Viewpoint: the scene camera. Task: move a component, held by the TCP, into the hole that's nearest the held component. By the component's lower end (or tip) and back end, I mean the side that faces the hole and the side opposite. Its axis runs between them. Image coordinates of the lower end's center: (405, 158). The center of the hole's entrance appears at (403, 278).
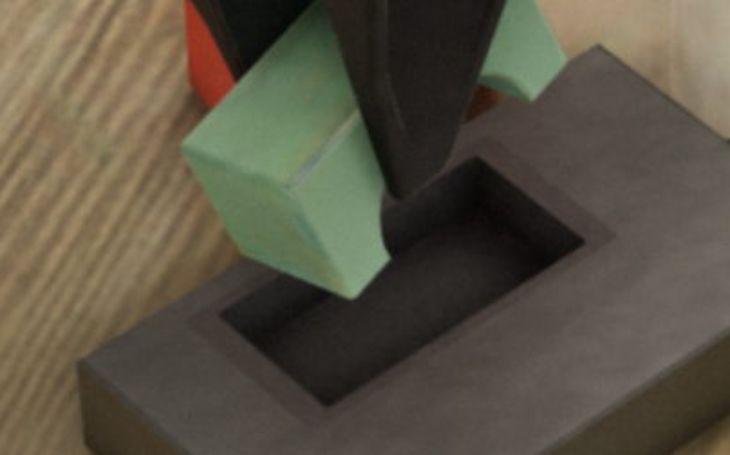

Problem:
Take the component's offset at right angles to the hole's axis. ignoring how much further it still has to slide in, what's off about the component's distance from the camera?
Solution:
it's too far
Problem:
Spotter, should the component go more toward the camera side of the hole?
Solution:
Yes
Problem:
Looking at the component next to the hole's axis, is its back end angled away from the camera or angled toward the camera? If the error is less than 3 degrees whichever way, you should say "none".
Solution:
none
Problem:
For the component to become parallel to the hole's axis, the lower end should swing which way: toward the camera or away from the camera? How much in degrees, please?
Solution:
away, 2 degrees
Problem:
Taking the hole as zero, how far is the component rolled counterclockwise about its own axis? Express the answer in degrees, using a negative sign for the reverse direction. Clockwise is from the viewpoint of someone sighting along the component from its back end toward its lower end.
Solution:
7
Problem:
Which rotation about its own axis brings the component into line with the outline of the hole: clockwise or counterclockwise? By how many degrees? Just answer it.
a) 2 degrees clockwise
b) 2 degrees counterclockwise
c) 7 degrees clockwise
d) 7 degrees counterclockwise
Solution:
c
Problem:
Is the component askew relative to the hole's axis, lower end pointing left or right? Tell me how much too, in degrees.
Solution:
right, 21 degrees
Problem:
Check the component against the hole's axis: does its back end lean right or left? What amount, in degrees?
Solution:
left, 21 degrees
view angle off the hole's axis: 44 degrees
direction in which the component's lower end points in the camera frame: [0.36, 0.68, 0.64]
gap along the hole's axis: 0.0289 m
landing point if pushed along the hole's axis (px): (409, 273)
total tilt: 21 degrees
